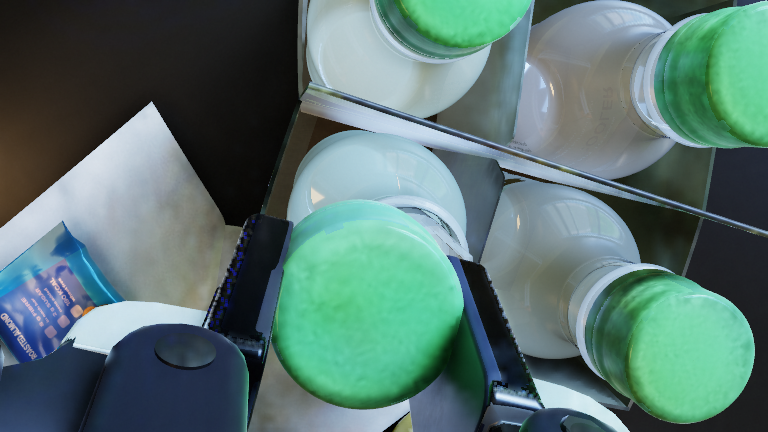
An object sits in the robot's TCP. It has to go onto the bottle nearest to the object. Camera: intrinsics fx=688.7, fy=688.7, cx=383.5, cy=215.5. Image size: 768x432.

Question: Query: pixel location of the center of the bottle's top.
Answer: [417, 283]
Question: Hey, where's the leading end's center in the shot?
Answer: [357, 285]
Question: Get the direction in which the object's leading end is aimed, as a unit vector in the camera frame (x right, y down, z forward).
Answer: [-0.11, -0.14, 0.98]
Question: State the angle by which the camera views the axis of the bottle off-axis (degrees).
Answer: 16 degrees
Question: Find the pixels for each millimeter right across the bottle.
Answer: 5.8
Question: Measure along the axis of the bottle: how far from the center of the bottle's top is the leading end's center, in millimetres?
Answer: 14 mm
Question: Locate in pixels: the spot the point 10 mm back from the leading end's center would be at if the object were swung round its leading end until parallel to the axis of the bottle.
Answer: [363, 302]
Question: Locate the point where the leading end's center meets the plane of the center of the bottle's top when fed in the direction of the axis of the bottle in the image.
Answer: [351, 265]
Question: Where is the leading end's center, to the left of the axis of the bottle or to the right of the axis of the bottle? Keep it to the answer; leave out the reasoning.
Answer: Left
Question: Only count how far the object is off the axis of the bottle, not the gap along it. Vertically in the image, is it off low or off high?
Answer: High
